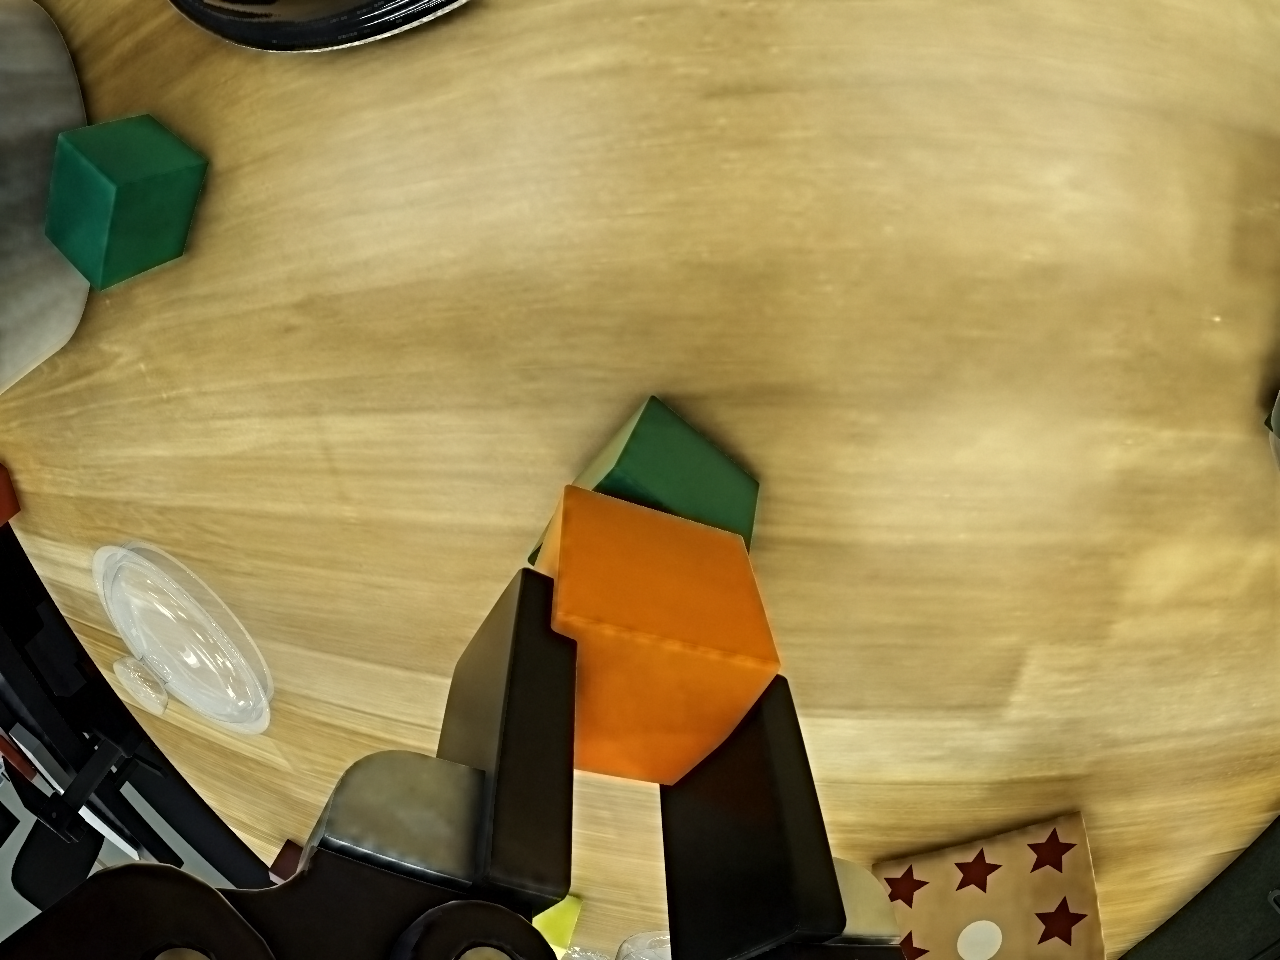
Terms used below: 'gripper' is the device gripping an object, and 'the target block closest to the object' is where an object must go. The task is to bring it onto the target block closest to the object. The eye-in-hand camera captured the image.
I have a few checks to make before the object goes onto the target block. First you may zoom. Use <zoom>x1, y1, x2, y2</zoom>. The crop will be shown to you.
<zoom>410, 320, 930, 840</zoom>
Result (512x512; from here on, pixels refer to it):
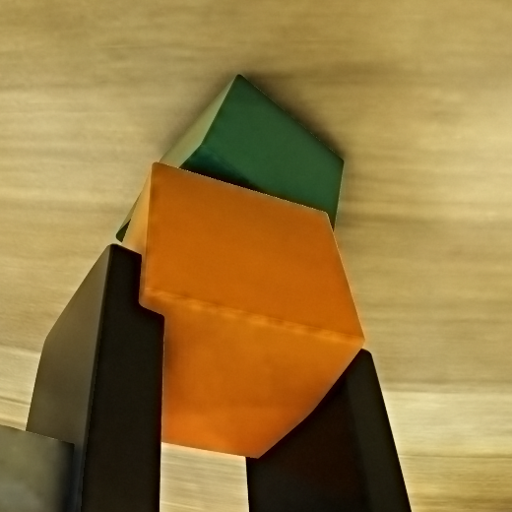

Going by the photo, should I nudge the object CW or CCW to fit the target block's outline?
Nudge it 16° CW.

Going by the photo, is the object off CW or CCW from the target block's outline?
It's off 16° CCW.

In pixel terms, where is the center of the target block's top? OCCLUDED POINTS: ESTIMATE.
x=218, y=244

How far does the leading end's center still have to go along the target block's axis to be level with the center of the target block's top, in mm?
5 mm

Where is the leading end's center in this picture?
x=210, y=255

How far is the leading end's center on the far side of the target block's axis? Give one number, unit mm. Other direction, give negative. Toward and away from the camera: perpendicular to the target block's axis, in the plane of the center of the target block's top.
-2

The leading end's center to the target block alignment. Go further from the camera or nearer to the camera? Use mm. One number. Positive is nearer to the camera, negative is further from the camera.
-2

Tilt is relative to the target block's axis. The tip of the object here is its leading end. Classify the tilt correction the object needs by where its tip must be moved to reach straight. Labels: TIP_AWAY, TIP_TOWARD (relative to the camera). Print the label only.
TIP_TOWARD

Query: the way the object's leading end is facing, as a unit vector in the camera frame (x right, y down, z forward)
[-0.06, -0.52, 0.85]

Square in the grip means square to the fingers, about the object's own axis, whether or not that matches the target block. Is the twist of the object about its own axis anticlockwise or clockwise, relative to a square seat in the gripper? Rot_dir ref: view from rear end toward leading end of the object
anticlockwise

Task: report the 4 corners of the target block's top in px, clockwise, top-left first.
x=201, y=143, x=334, y=249, x=231, y=325, x=112, y=238

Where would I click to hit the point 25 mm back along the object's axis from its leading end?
x=218, y=388

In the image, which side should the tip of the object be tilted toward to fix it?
Right

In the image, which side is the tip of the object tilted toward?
Left

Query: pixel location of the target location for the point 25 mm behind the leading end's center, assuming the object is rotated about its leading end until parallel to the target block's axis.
x=159, y=385
